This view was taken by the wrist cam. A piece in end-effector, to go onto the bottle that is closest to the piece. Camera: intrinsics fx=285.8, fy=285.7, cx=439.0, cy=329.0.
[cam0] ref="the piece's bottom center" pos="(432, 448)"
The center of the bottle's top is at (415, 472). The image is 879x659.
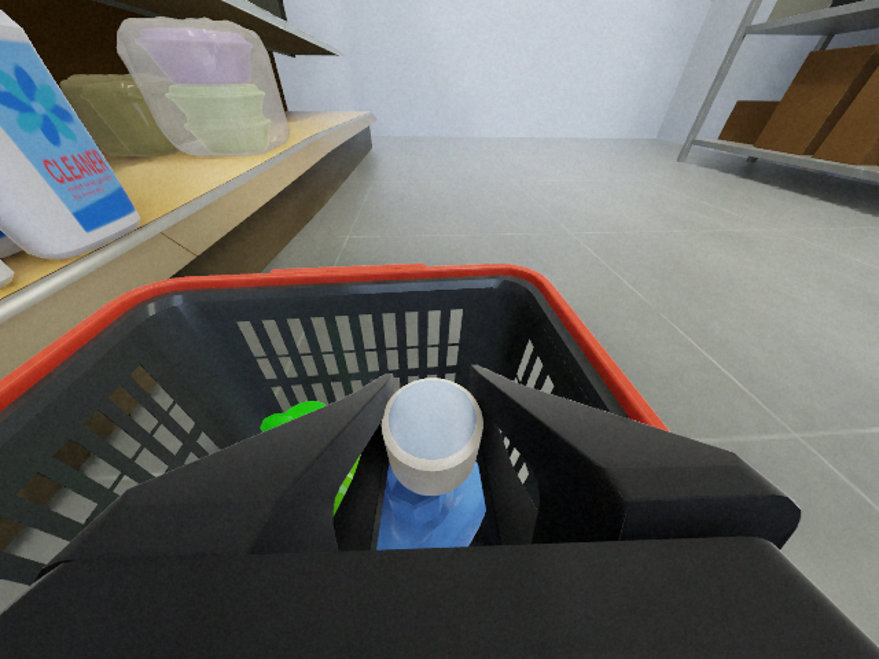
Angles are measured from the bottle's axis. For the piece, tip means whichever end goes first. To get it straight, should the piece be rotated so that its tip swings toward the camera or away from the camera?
Toward the camera

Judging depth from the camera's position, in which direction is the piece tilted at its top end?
Toward the camera's position
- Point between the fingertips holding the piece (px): (431, 384)
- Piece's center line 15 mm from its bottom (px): (432, 426)
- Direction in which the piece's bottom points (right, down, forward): [-0.01, 0.73, 0.68]
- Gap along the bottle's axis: 13.9 mm
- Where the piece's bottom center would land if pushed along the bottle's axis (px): (433, 467)
